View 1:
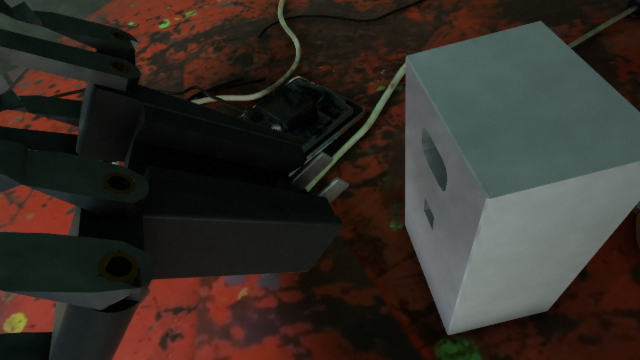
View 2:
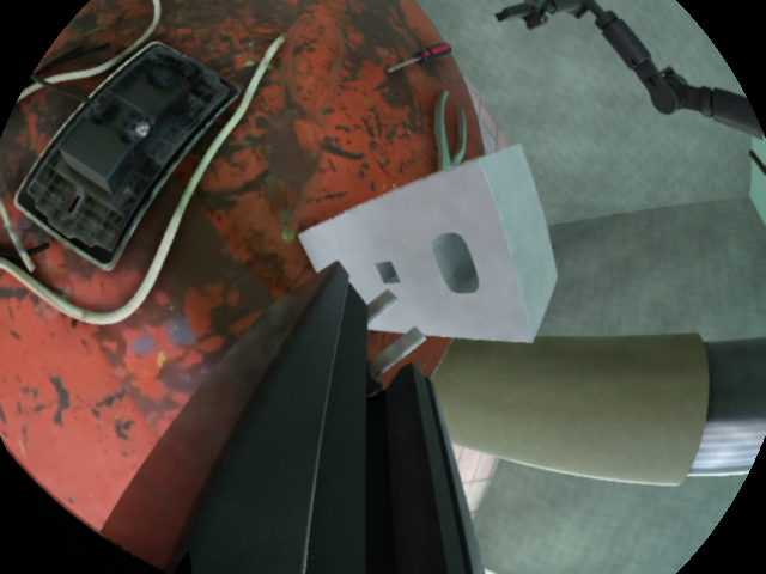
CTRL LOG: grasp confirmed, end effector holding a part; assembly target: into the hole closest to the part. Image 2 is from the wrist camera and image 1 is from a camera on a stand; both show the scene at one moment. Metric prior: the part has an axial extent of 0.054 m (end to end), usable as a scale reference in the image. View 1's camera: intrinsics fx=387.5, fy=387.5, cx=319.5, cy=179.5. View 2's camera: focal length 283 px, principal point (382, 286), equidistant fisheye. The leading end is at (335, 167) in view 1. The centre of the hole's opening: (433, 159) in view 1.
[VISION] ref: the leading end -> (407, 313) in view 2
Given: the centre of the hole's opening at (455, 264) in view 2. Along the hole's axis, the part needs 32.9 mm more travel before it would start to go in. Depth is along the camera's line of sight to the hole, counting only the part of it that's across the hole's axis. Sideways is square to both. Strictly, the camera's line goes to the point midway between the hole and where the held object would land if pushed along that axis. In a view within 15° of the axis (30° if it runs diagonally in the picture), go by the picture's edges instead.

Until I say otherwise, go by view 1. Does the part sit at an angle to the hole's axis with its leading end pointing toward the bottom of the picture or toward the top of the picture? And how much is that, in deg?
up, 27.8°

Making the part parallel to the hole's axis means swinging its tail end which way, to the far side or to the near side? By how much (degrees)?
near side, 17.8°

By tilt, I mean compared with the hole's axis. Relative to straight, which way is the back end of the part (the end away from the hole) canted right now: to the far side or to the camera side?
Far side

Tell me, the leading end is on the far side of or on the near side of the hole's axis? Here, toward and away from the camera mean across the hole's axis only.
near side

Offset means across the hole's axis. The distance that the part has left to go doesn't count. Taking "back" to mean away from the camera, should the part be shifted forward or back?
back
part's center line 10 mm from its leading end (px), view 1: (314, 187)
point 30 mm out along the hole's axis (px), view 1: (347, 180)
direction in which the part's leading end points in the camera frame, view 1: [0.70, -0.66, -0.29]
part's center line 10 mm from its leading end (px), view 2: (375, 339)
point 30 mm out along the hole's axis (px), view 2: (403, 315)
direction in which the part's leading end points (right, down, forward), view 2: [0.79, -0.61, 0.06]
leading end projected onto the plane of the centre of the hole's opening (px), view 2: (466, 256)
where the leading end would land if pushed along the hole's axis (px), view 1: (431, 143)
